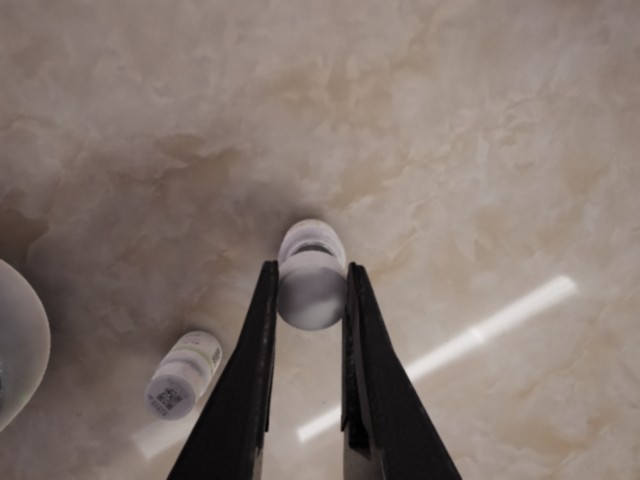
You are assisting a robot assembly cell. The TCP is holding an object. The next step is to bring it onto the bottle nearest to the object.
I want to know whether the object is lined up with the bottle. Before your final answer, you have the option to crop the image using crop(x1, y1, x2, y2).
crop(270, 220, 390, 340)
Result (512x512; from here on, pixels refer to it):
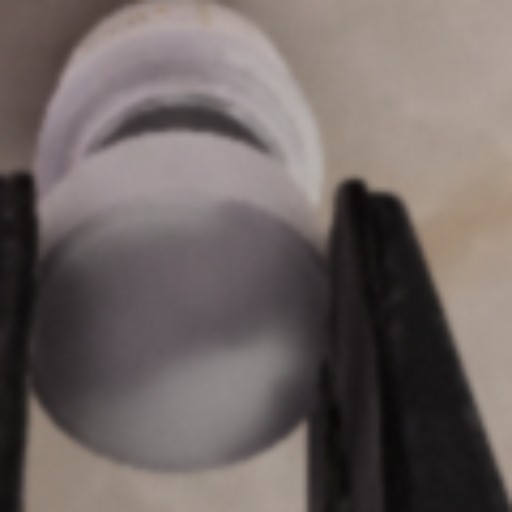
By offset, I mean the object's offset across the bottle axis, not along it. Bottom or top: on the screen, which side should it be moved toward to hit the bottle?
top
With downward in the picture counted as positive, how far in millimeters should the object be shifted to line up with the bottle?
-2 mm
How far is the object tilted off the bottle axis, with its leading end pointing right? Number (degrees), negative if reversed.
-1
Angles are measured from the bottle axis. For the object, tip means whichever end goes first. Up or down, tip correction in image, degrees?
Down 13°
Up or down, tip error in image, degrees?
Up 13°
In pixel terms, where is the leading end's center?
(177, 269)
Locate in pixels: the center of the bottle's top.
(182, 206)
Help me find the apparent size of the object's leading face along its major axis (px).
304 px
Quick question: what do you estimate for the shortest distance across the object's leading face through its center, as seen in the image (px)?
267 px
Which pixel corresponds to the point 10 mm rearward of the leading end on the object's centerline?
(181, 324)
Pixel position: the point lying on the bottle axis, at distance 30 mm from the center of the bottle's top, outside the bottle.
(188, 287)
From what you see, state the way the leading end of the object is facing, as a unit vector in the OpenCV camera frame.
[-0.05, -0.37, 0.93]
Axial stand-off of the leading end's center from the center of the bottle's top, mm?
Unclear from nearly end-on: about 5 to 22 mm. A look from the side would settle it.
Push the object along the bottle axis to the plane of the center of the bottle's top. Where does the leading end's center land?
(175, 221)
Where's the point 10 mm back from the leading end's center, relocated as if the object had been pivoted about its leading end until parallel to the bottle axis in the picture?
(179, 300)
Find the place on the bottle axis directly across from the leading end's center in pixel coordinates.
(185, 251)
